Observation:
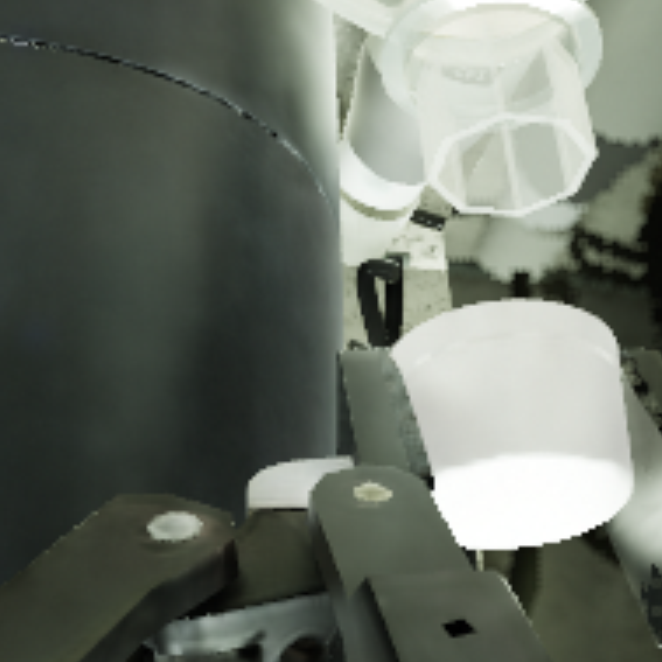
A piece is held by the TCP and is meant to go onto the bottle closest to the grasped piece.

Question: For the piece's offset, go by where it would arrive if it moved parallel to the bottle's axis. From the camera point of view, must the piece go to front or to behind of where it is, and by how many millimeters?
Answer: To behind, 1.8 mm
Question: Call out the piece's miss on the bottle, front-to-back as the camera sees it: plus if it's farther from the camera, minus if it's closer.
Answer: -1.8 mm
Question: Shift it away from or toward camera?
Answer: Away
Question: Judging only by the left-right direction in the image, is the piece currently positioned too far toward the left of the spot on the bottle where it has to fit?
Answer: Yes
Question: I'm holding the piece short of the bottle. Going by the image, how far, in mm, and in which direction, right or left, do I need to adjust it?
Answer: 5.1 mm, right
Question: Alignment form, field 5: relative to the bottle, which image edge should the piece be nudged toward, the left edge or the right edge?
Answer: Right edge
